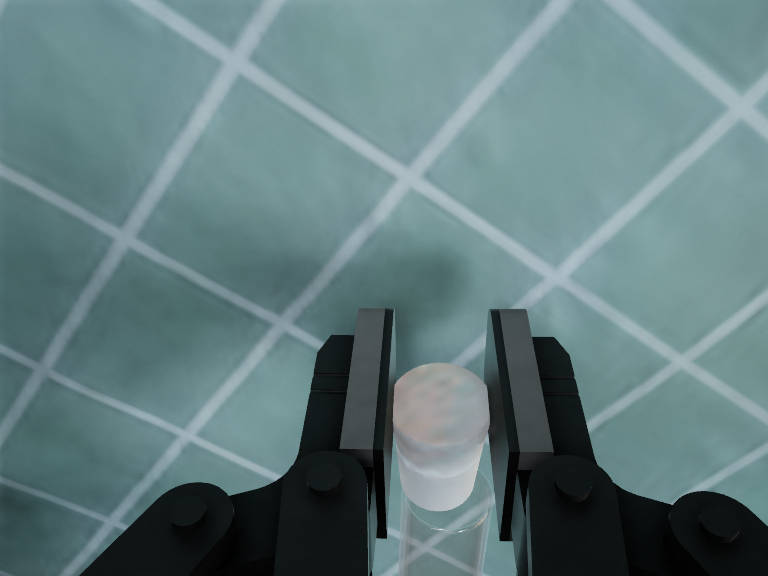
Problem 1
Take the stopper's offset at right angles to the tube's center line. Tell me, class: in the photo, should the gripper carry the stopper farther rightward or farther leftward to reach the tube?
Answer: It should carry it farther rightward.
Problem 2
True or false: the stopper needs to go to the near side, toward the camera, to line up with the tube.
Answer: True
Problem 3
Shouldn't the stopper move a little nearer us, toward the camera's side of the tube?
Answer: Yes
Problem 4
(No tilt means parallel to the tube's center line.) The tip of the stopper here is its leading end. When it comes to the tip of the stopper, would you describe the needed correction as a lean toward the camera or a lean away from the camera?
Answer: Toward
